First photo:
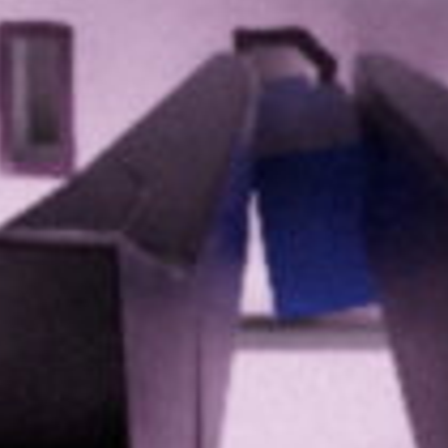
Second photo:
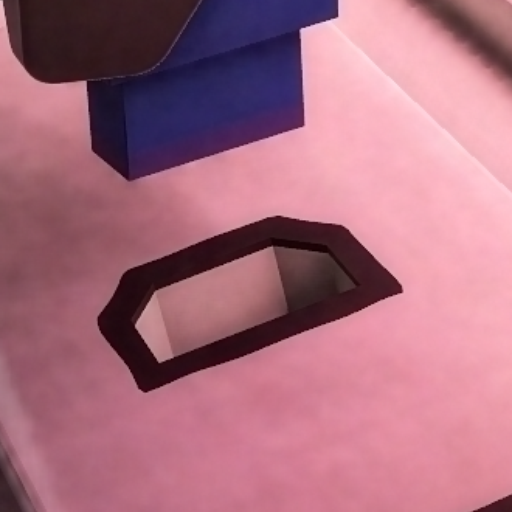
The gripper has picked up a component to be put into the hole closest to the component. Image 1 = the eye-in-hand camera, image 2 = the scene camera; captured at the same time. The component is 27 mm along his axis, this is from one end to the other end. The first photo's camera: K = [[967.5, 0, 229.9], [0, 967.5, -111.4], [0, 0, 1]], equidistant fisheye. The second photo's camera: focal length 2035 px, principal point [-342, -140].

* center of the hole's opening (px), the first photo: [283, 106]
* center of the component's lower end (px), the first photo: [298, 133]
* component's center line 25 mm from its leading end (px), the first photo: [316, 228]
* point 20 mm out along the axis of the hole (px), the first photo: [287, 140]
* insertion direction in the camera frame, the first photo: [0.03, 0.01, 1.00]
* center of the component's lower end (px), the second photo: [191, 133]
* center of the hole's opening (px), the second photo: [235, 291]
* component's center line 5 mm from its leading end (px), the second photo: [188, 80]
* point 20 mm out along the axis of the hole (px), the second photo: [187, 104]
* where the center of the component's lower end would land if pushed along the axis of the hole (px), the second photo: [229, 280]
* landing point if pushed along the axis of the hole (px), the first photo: [293, 107]

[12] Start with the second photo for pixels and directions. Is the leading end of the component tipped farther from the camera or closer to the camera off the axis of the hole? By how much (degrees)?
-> closer, 5°

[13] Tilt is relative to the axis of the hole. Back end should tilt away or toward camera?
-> toward

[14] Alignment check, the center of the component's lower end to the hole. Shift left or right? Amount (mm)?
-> right, 0.3 mm

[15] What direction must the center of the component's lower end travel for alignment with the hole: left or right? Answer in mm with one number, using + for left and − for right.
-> -0.3

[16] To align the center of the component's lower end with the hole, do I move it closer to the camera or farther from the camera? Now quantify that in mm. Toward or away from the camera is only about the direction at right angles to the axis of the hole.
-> closer, 1.6 mm

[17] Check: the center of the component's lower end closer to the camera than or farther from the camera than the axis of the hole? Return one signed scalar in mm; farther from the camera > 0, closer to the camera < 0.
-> 1.6

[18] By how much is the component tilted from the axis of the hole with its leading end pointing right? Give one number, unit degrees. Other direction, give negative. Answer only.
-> -10

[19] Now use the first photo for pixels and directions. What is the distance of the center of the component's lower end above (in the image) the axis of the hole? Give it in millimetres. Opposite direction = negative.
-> -0.2
